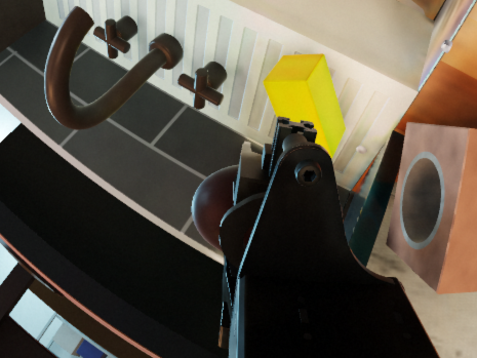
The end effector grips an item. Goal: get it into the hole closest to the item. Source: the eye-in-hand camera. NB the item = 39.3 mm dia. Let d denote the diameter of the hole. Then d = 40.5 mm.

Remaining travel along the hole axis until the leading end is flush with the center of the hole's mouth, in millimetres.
39 mm

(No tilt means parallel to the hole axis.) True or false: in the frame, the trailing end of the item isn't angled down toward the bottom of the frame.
False

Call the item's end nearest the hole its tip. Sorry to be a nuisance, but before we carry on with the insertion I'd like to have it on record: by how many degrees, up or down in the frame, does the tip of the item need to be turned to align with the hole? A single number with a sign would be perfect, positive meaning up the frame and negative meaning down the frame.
-4°

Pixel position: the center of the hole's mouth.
(419, 200)

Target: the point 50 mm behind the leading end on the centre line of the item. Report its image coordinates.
(220, 209)

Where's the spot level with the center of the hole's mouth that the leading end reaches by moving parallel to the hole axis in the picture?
(425, 220)

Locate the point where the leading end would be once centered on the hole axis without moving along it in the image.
(339, 193)

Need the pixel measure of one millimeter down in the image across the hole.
2.1

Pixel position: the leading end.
(341, 214)

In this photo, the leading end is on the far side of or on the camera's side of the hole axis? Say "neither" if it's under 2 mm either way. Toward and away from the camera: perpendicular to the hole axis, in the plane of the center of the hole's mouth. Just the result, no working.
camera's side

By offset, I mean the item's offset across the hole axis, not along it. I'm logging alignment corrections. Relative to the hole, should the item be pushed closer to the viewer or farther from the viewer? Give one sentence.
It should be pushed farther from the viewer.
